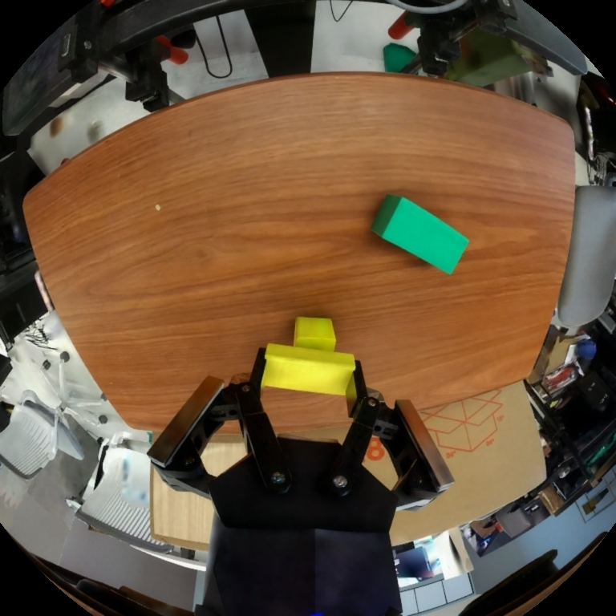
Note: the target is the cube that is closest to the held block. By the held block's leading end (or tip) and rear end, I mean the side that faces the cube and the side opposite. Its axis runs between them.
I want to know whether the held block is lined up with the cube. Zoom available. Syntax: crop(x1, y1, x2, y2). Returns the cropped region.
crop(220, 300, 350, 430)
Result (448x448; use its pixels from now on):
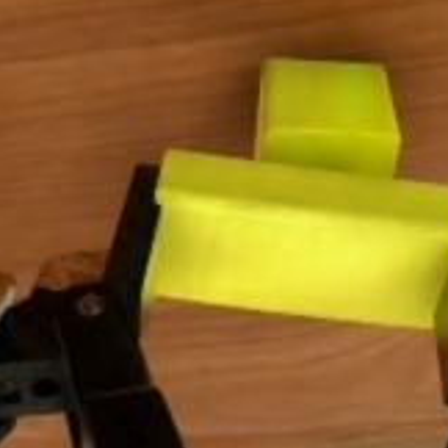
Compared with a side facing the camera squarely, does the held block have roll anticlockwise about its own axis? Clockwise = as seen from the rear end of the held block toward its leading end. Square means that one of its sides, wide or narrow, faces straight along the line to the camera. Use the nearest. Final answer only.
No
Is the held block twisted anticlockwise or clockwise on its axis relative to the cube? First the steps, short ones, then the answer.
Across its leading end, its midline runs from (161,199) to (444,236)
Matched to the cube, that would run from (161,206) to (446,229)
So it's rolled about 4° clockwise
=> Clockwise
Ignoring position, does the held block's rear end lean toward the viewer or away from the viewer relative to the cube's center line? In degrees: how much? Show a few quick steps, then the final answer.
Leading end at (304,219)
10 mm back along its center line: (303,251)
If it were straight, that would be at (306,251)
The difference has a component of 0.4 px away from the viewer
At about 3.65 px/mm, that's 0.4 / 3.65 = 0.1 mm
Its rear end leans asin(0.1 / 10) = 1° that way, so its leading end points toward the viewer
=> 1° away
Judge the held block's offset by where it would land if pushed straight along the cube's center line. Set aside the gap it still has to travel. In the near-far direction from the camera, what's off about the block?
It's too far from the camera.
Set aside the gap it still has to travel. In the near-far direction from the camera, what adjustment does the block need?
Move it nearer the camera.
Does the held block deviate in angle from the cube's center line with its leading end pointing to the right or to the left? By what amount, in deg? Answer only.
4° right
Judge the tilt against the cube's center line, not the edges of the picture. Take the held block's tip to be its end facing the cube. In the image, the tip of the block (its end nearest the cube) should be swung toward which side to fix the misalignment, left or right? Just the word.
left
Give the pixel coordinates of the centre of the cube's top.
(325,188)
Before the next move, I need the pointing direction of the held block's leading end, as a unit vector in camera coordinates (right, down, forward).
[0.03, -0.48, 0.88]
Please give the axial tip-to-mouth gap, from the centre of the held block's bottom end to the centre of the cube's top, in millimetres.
7.2
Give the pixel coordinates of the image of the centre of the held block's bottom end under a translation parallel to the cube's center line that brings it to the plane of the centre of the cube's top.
(303,197)
